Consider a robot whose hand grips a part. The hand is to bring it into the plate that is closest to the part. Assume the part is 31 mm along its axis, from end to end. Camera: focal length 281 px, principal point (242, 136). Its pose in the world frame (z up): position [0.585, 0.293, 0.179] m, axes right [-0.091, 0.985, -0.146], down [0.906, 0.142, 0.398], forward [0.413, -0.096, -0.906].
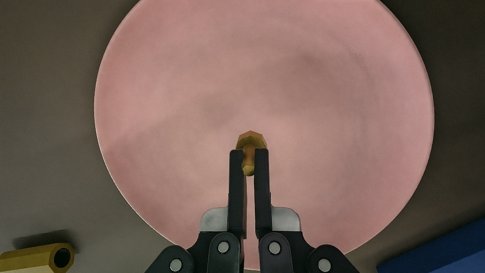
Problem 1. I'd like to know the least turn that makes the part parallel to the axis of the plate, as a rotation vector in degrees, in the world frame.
[4, 3, 0]
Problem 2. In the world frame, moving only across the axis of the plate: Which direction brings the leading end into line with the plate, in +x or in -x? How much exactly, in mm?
+x, 8.2 mm
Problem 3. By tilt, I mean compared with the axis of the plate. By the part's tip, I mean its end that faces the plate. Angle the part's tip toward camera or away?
toward
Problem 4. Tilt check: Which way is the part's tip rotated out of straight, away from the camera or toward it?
The tip is rotated 4° away from the camera.
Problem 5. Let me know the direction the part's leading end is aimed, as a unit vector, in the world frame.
[0.06, -0.07, -1.00]
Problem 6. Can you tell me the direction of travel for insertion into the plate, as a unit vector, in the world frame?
[0.00, 0.00, -1.00]
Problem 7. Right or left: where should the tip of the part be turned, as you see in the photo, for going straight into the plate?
right
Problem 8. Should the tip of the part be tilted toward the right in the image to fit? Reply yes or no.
yes
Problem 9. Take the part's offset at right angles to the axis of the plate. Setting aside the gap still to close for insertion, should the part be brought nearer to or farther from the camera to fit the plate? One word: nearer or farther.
farther
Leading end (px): (251, 144)
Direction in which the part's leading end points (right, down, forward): [0.07, -0.35, 0.93]
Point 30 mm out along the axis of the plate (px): (244, 175)
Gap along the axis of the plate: 10.8 mm
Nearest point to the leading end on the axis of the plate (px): (249, 157)
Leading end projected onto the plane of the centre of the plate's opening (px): (253, 136)
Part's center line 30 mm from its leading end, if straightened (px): (243, 172)
